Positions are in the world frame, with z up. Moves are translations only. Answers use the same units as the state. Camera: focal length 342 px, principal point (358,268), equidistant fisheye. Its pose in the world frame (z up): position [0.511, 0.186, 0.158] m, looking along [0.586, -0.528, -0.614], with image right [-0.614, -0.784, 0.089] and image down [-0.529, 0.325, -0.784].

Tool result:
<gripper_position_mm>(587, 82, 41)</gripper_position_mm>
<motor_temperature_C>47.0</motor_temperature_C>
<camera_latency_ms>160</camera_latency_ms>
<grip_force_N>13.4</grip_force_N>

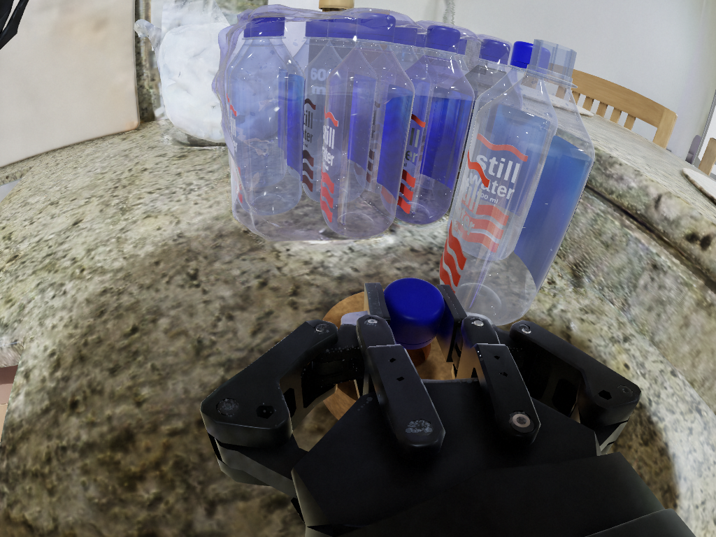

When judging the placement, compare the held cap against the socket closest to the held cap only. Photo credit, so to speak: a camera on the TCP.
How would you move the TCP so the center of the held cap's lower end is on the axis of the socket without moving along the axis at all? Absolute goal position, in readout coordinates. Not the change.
(587, 87, 41)

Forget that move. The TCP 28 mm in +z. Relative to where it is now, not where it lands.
(0, 0, 28)
